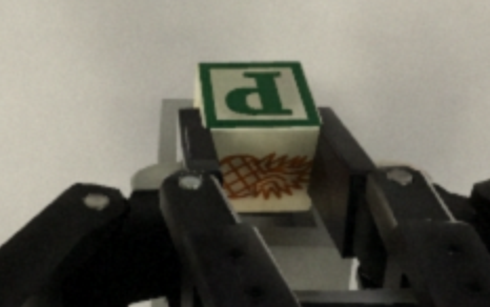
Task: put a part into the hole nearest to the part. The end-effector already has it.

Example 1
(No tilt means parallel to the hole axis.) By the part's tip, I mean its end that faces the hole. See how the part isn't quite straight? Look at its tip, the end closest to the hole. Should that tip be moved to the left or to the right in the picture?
Right
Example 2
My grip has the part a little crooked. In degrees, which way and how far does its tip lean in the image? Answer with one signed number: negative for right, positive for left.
2°
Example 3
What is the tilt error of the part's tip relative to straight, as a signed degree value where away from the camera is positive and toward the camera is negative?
+15°
